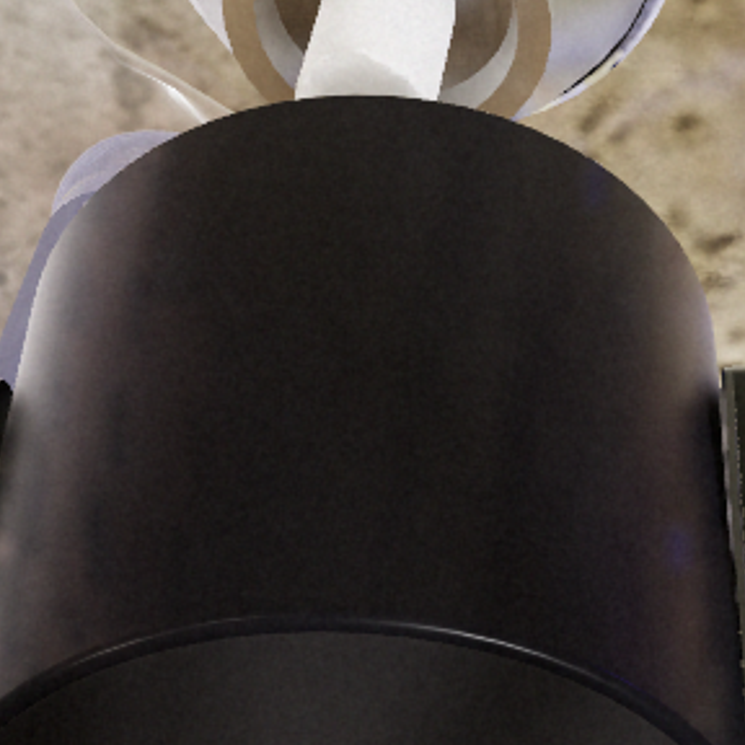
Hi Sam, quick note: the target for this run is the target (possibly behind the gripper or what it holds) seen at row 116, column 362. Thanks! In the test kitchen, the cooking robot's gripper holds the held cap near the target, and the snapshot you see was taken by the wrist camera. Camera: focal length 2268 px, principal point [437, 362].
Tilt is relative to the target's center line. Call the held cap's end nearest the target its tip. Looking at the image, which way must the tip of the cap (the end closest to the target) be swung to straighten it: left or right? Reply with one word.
right
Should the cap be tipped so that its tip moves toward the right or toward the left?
Its tip should move toward the right.
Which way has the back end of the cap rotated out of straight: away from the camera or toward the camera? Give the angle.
Toward the camera, 2°
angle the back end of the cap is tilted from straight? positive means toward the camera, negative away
+2°
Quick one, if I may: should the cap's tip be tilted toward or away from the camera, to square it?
Toward
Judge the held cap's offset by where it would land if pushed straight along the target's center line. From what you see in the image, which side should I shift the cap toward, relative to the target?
The left
